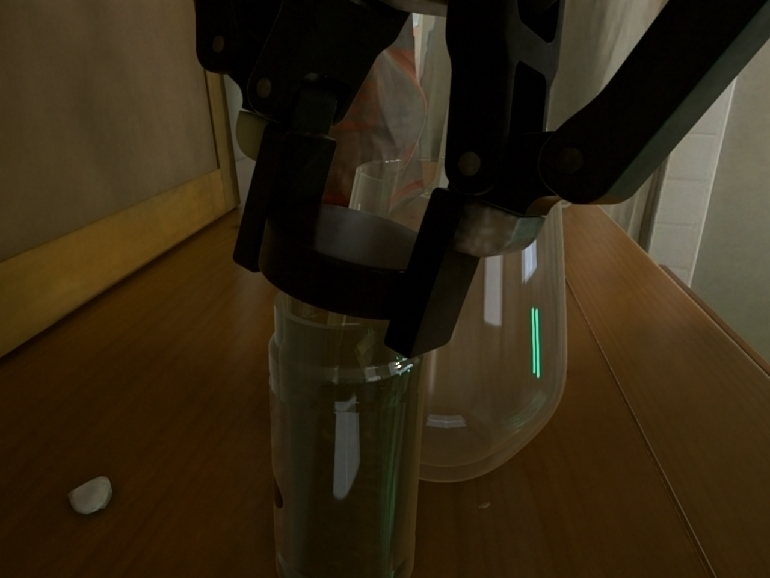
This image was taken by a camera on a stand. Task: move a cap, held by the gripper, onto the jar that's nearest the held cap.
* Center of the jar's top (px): (349, 299)
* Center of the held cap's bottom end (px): (346, 278)
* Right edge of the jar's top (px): (424, 300)
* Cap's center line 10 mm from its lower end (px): (355, 241)
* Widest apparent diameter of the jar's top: 151 px
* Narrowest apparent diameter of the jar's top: 55 px
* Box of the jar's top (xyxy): [273, 275, 424, 330]
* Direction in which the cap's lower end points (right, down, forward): [-0.25, 0.90, 0.37]
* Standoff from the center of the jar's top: 6.6 mm
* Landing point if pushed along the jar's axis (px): (346, 302)
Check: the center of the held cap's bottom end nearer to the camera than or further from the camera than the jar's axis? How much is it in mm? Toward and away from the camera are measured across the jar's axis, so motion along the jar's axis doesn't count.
2.2 mm nearer
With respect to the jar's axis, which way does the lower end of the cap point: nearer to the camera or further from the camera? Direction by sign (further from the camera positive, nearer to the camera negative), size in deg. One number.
3
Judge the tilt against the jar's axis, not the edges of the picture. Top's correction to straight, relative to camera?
3° away from the camera.
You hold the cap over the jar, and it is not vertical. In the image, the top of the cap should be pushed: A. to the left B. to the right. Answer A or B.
A
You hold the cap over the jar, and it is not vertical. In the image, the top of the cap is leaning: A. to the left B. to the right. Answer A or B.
B
